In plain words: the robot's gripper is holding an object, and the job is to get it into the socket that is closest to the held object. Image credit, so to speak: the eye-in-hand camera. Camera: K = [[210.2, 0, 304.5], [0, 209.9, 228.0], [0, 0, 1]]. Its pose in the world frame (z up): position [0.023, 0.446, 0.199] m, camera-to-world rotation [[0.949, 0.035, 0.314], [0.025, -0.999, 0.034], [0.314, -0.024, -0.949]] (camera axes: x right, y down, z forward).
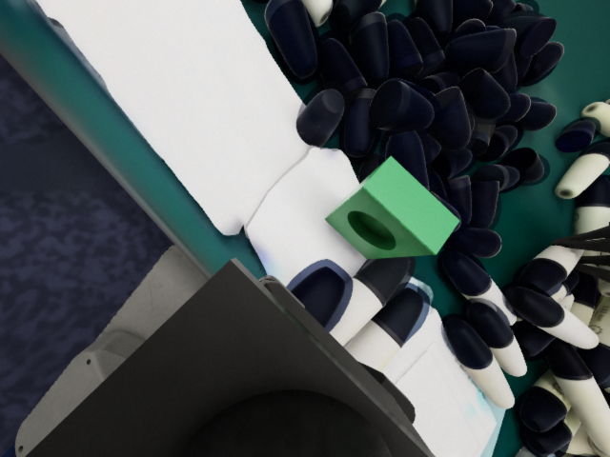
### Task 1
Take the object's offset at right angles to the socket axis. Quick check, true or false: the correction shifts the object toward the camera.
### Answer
True

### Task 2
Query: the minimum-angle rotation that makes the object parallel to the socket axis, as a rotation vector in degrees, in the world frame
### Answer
[1, -1, 1]

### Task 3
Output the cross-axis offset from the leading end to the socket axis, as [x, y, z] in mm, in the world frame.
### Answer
[-3.0, 2.8, 6.1]

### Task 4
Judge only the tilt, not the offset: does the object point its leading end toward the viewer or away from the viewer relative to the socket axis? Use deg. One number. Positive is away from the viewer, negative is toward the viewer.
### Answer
1
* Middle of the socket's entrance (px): [370, 231]
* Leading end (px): [339, 269]
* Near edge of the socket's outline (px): [378, 220]
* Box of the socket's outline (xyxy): [347, 210, 396, 250]
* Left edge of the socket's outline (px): [347, 214]
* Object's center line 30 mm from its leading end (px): [312, 302]
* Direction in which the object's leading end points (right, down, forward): [0.67, -0.70, 0.26]
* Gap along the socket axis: 35 mm
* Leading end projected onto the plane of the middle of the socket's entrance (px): [368, 235]
